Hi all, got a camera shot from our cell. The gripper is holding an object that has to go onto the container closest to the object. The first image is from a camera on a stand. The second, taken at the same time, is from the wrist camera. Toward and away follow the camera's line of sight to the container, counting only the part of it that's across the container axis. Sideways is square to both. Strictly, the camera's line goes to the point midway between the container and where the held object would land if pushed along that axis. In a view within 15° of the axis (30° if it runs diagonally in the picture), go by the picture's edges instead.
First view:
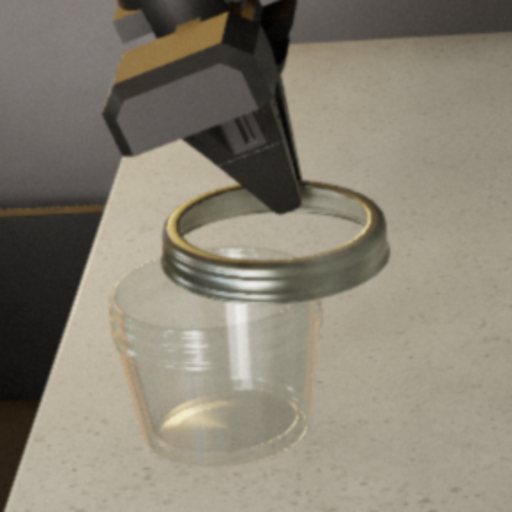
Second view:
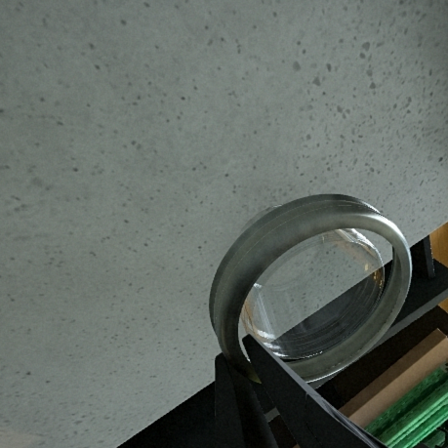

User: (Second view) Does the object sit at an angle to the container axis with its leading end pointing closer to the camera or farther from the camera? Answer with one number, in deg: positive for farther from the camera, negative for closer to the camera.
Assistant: 2

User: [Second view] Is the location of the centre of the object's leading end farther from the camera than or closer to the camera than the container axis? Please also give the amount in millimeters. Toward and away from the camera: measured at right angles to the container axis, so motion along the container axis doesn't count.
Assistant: 25 mm closer
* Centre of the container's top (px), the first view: [213, 286]
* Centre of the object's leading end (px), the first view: [275, 256]
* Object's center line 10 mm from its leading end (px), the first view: [274, 233]
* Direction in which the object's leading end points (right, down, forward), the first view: [0.07, 0.92, 0.39]
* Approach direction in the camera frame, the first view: [0.10, 0.92, 0.38]
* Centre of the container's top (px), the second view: [322, 304]
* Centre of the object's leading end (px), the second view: [312, 290]
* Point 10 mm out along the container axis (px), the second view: [331, 317]
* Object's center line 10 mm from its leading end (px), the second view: [322, 303]
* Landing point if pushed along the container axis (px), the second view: [302, 276]
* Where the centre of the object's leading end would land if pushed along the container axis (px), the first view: [277, 282]

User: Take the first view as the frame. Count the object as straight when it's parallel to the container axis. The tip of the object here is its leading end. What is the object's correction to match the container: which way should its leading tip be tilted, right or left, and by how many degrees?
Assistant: Right, 2 degrees

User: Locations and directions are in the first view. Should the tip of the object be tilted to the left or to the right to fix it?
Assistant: The tip should be tilted to the right.
